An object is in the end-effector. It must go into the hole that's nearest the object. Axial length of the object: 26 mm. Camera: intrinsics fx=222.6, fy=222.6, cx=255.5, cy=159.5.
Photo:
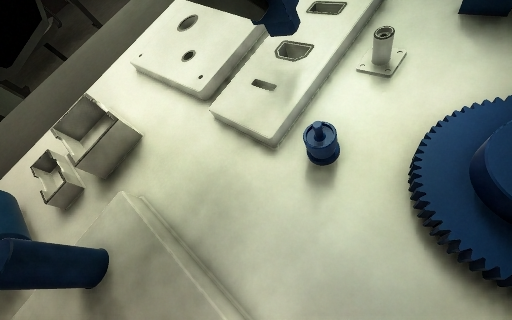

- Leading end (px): (283, 29)
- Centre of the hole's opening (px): (291, 50)
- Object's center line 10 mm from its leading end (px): (275, 13)
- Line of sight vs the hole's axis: 54 deg
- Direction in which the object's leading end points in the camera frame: [0.47, 0.32, 0.82]
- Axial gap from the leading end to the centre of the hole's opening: 15.3 mm
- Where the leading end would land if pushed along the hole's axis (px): (290, 54)
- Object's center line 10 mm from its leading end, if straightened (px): (278, 10)
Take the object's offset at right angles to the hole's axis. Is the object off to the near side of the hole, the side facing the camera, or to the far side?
near
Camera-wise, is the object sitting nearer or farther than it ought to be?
nearer
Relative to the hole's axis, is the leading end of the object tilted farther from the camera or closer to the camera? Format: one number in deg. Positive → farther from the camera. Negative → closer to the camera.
6
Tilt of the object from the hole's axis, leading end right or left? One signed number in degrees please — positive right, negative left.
8
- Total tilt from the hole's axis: 10 deg
